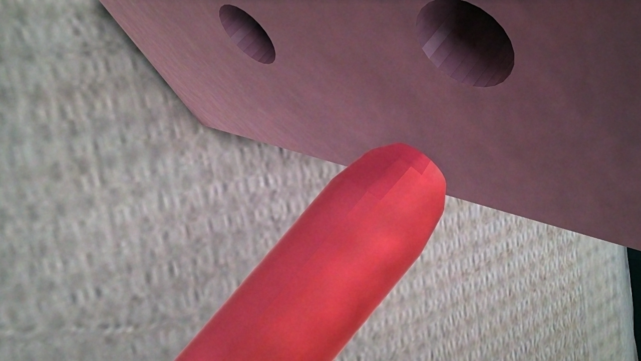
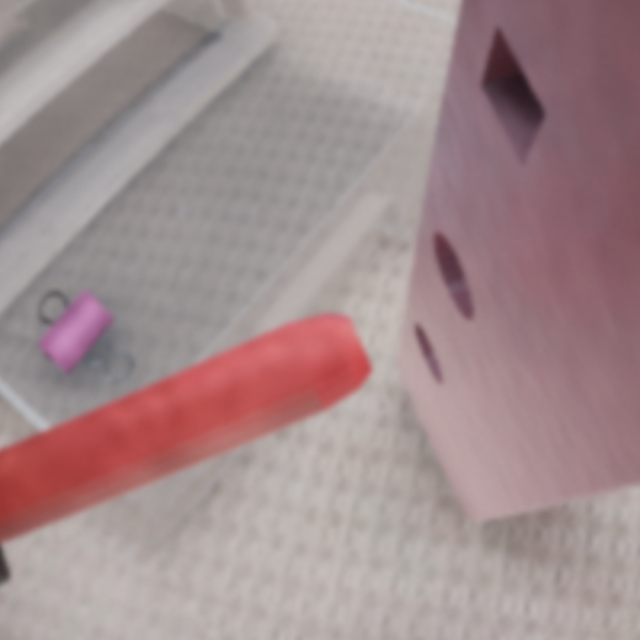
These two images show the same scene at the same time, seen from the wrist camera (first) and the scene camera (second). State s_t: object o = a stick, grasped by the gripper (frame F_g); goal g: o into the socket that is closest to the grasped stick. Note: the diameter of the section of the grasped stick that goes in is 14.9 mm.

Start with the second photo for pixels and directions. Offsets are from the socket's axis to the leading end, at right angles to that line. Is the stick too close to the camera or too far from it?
Too close
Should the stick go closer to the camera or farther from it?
Farther
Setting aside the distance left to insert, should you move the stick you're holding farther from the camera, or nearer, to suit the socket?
Farther
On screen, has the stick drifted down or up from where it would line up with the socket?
Down
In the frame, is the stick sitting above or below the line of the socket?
Below
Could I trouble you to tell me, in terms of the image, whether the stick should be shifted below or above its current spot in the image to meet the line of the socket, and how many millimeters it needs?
Above, 5 mm
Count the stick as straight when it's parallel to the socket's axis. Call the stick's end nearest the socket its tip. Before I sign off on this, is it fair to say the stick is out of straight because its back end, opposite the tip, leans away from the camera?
Yes
